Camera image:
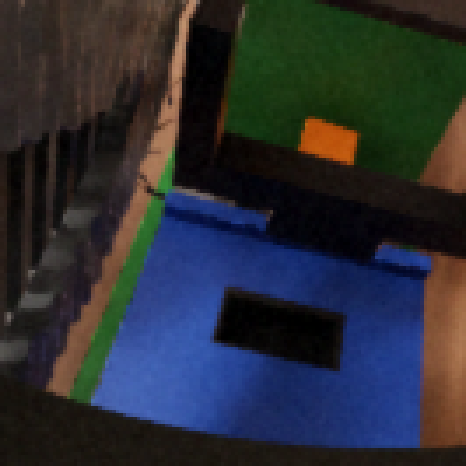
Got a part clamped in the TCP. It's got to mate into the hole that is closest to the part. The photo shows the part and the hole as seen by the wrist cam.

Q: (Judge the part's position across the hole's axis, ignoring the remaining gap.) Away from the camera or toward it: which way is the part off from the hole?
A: away
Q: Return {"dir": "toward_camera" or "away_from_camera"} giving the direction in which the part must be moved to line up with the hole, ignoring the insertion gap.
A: {"dir": "toward_camera"}
